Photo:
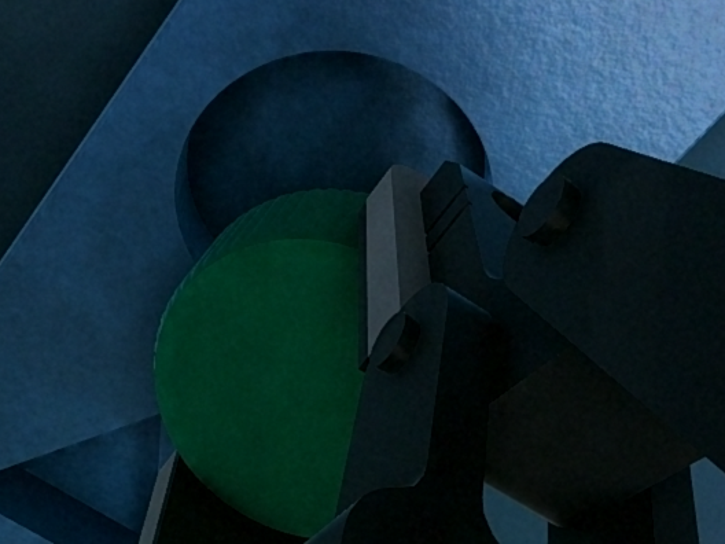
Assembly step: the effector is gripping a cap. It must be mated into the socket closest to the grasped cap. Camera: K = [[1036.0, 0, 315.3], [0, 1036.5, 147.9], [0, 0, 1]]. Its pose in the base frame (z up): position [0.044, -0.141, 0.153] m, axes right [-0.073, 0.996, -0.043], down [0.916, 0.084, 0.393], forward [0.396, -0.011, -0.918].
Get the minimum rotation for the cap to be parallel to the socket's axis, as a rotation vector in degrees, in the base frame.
[-10, 6, 0]

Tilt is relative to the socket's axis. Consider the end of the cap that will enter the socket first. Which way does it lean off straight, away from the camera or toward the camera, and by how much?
Away from the camera, 6.7°

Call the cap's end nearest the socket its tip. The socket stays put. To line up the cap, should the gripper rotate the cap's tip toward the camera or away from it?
Rotate the tip 6.7° toward the camera.

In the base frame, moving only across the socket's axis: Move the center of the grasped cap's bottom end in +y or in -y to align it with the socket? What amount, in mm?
-y, 2 mm

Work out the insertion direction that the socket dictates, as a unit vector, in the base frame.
[0.00, 0.00, -1.00]

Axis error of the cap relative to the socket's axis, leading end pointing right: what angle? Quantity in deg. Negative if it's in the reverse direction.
+10.0

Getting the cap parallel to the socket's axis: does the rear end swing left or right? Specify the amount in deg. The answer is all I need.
Right, 10.0 deg

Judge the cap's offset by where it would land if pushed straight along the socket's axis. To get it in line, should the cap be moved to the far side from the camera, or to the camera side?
To the camera side, 17 mm.

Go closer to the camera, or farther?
Closer.

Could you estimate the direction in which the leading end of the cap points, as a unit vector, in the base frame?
[0.11, 0.18, -0.98]

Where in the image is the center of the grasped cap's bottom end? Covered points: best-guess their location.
(338, 335)

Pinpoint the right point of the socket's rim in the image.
(492, 211)

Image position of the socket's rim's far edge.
(326, 337)

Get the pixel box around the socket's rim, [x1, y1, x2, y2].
[174, 50, 492, 337]

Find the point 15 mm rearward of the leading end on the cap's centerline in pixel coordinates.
(314, 389)

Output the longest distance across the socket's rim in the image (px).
319 px

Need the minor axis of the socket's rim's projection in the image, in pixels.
286 px

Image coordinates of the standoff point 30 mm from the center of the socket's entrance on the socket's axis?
(325, 326)

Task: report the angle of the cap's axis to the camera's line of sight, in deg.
28.3 deg

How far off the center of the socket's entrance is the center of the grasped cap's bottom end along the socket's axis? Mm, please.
6 mm
